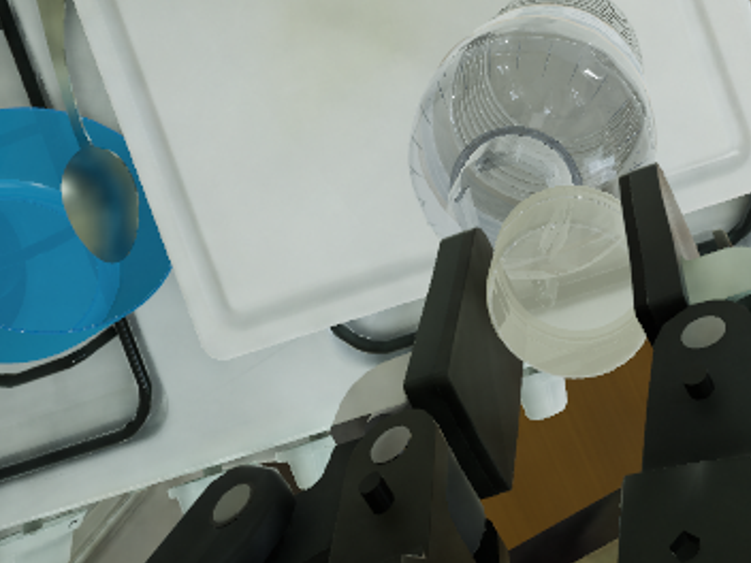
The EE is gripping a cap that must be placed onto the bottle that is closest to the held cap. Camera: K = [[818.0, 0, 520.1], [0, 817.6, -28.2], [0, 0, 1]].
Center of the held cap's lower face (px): (574, 262)
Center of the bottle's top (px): (509, 210)
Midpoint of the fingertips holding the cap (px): (571, 241)
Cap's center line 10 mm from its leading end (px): (570, 291)
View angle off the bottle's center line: 21°
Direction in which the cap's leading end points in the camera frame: [0.12, -0.12, 0.99]
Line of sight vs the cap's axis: 27°
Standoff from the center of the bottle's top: 20 mm
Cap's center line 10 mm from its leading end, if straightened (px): (571, 287)
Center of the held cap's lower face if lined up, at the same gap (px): (494, 251)
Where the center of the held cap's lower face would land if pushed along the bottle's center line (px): (578, 219)
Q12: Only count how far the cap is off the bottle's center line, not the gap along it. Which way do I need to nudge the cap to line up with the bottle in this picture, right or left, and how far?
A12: Left, 14 mm
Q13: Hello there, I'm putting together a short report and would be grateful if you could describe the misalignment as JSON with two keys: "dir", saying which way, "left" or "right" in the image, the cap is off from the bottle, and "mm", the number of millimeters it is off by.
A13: {"dir": "right", "mm": 14}
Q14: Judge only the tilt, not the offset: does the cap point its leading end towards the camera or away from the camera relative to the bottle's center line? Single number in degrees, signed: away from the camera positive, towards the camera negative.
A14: -4
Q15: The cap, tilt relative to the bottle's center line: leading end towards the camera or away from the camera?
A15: Towards
